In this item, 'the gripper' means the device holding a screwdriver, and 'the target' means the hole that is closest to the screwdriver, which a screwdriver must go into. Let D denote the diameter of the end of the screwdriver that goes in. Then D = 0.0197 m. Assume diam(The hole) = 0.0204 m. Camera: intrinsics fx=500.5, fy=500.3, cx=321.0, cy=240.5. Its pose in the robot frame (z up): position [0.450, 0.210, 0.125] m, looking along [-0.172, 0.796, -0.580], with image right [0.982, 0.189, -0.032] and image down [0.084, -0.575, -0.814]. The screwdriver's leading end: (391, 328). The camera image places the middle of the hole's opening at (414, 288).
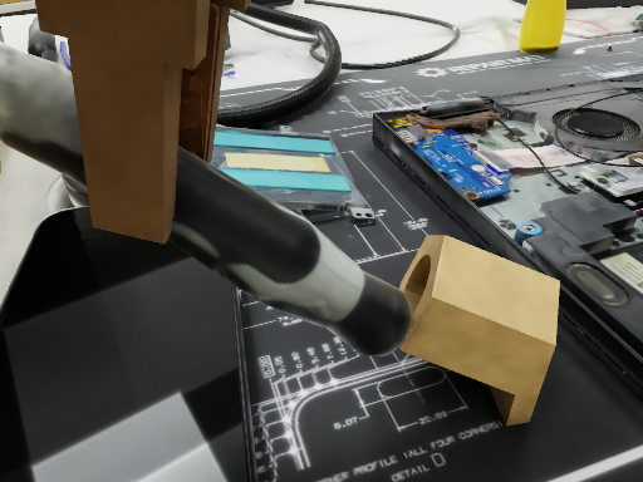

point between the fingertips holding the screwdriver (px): (159, 186)
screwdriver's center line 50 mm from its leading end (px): (220, 221)
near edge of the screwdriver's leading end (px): (407, 338)
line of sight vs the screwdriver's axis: 59°
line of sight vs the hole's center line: 76°
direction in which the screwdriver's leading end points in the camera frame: [0.79, 0.52, 0.33]
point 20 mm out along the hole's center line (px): (347, 262)
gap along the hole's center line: 5.1 mm
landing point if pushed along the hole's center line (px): (410, 335)
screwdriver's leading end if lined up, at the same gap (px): (397, 282)
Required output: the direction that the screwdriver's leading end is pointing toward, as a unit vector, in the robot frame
[0.76, 0.11, -0.64]
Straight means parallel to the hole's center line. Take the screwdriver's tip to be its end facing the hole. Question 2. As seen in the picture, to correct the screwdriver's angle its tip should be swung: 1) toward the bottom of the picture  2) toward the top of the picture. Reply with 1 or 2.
2
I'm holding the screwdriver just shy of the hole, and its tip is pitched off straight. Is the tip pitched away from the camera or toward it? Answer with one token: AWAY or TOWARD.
AWAY
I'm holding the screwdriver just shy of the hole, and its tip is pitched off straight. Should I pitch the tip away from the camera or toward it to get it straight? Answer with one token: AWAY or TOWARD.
TOWARD
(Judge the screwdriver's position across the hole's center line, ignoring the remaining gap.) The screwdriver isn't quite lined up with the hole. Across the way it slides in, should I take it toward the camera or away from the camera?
away
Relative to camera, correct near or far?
Far
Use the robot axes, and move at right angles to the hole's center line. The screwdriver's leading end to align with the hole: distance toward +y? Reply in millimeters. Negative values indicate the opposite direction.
17.3
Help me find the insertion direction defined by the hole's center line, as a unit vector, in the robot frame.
[0.93, 0.00, -0.35]
